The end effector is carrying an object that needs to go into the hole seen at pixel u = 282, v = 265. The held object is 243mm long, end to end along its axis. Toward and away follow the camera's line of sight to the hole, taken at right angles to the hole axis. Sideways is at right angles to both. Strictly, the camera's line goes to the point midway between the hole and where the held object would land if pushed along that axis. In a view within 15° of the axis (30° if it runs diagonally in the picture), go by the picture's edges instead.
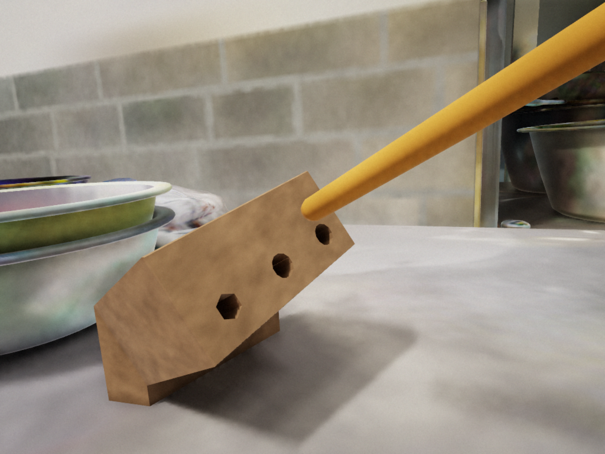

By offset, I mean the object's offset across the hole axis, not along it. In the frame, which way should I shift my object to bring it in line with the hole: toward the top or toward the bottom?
bottom
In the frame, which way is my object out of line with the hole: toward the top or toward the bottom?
top
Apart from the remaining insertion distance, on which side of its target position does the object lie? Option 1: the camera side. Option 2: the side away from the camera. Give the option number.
1
